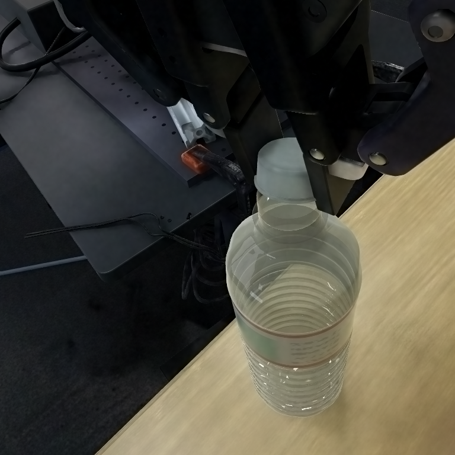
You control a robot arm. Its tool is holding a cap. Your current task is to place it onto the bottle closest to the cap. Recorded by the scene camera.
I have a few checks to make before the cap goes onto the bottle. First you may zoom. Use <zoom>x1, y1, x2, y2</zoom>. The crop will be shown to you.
<zoom>230, 120, 360, 250</zoom>
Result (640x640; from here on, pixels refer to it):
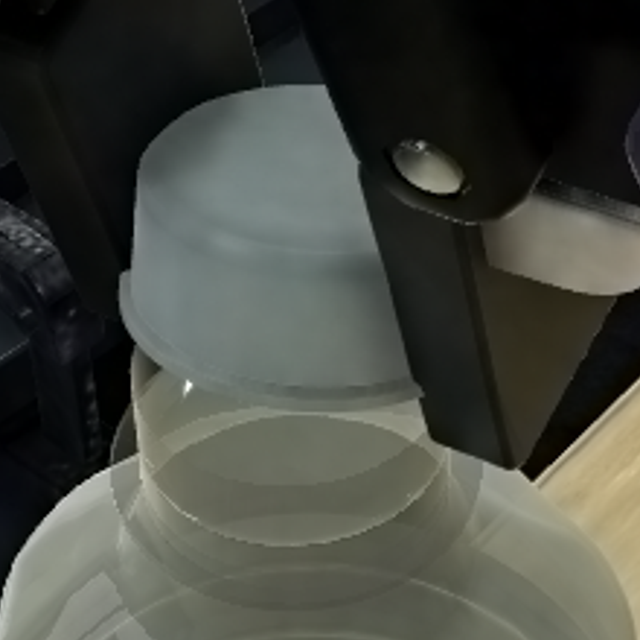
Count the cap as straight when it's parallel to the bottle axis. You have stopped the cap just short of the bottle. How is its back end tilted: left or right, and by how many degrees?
Right, 6.0°
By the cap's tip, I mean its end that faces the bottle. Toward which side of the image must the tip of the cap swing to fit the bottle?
Right
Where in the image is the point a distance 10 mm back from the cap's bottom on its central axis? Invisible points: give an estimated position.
[316, 191]
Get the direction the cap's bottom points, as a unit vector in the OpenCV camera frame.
[0.02, 0.78, 0.63]
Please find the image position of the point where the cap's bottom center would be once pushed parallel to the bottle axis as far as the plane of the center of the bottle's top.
[309, 399]
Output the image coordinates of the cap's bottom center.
[306, 303]
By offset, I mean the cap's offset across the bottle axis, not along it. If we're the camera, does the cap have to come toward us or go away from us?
toward us
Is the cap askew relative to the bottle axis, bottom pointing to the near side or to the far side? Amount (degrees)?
11.8 degrees to the near side
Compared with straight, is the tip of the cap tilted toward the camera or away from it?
The tip is tilted 11.8° toward the camera.
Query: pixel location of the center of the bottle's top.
[292, 424]
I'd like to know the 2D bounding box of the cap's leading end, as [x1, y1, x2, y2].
[119, 206, 497, 414]
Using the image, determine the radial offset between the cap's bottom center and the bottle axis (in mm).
3
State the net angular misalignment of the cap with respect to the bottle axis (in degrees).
13.3
